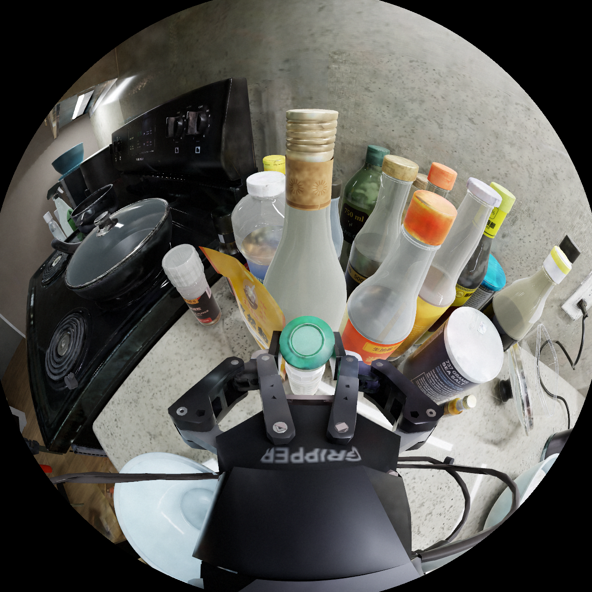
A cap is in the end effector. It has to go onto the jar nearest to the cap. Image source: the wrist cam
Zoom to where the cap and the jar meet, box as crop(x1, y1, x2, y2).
crop(260, 300, 360, 400)
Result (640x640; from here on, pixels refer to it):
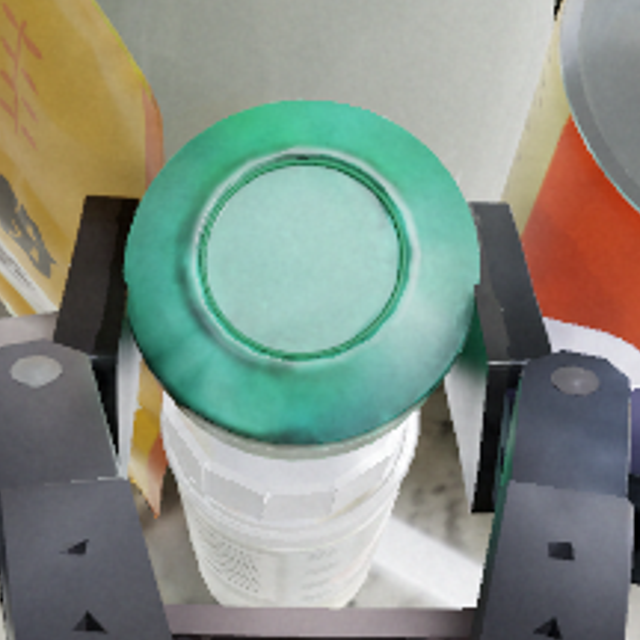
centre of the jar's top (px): (290, 372)
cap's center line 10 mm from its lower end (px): (306, 278)
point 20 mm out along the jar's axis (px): (296, 319)
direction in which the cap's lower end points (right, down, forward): [0.00, 0.49, 0.87]
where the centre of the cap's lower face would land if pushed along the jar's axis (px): (295, 361)

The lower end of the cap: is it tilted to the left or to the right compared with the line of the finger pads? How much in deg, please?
0°

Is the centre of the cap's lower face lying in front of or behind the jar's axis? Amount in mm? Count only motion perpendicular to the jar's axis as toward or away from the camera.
1.8 mm behind

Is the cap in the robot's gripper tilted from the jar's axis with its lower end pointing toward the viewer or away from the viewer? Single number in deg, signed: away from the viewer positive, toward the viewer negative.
7

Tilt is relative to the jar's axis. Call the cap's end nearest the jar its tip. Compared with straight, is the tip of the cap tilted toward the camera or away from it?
The tip is tilted 7° away from the camera.

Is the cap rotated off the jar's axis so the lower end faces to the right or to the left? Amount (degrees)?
1° left
